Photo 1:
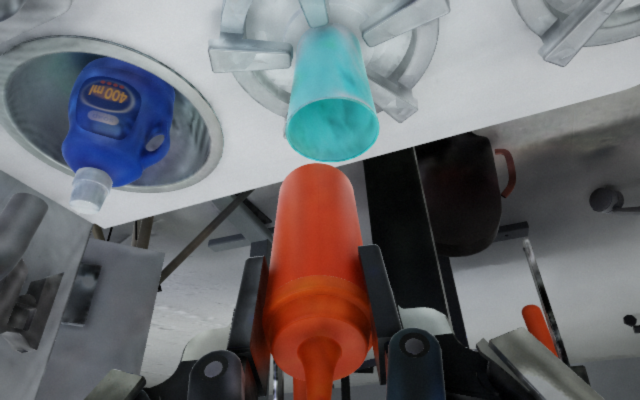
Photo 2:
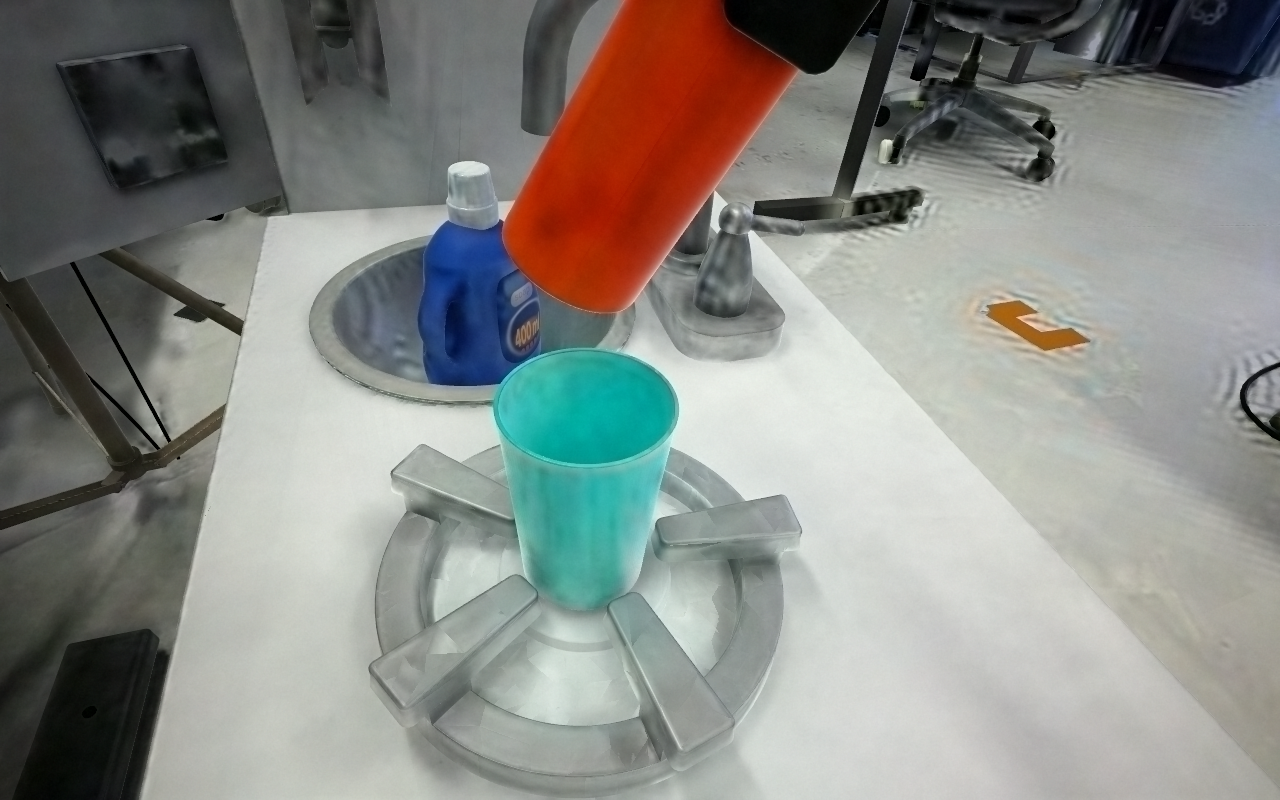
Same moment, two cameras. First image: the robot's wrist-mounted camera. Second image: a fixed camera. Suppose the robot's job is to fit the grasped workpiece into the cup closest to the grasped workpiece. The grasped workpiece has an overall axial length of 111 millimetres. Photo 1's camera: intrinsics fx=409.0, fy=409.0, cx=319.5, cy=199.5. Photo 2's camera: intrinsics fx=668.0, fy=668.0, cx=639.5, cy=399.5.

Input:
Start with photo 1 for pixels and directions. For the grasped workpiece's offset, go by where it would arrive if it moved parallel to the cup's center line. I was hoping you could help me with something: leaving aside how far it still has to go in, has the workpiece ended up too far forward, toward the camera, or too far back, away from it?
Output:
back
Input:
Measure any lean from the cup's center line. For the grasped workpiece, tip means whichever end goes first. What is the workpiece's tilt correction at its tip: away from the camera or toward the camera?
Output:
The tip needs 26° toward the camera.
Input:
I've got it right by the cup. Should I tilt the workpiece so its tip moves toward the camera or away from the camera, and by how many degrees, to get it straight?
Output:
Tip toward the camera, 26°
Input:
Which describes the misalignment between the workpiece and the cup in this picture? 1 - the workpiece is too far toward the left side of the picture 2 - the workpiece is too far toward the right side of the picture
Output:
1
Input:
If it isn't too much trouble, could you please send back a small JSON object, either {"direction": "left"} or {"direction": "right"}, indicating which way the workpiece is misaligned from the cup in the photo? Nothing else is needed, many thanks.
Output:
{"direction": "left"}
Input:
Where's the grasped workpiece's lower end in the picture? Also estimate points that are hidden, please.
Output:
(316, 195)
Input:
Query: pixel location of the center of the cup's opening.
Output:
(332, 132)
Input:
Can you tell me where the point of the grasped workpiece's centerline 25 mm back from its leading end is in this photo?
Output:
(317, 223)
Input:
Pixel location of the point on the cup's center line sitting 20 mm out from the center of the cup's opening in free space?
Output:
(334, 162)
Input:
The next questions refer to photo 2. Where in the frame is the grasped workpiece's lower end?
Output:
(569, 263)
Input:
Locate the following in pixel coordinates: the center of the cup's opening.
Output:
(587, 401)
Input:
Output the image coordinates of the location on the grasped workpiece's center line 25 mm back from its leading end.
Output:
(620, 177)
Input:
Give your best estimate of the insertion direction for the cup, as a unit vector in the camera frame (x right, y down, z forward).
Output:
[-0.08, 0.76, 0.64]
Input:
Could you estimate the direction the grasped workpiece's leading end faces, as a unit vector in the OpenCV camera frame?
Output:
[-0.51, 0.64, 0.58]
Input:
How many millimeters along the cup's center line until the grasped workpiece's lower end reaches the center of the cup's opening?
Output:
35 mm
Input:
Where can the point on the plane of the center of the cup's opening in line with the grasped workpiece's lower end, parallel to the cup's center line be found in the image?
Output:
(568, 378)
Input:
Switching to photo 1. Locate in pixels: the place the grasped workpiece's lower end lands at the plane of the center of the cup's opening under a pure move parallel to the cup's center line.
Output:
(315, 141)
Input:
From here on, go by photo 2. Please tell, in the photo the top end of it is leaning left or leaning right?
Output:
right
